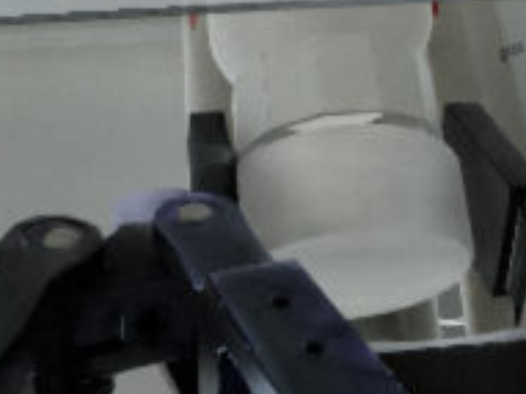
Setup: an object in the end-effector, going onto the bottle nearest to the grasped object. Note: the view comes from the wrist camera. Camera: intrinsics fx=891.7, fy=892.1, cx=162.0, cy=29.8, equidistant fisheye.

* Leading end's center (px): (340, 186)
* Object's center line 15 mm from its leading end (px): (349, 261)
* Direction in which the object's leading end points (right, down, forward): [-0.01, -0.79, 0.62]
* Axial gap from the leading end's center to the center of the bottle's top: 3.4 mm
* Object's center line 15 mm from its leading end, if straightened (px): (349, 263)
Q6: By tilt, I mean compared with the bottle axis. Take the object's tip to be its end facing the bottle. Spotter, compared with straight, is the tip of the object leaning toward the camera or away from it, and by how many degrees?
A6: Away from the camera, 5°
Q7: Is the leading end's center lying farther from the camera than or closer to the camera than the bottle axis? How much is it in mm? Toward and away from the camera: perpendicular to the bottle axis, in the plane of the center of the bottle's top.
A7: Farther, 3.9 mm
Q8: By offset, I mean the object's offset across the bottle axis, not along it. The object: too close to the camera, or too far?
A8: Too far
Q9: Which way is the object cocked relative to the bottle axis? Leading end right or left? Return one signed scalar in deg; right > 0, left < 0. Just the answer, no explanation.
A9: 0
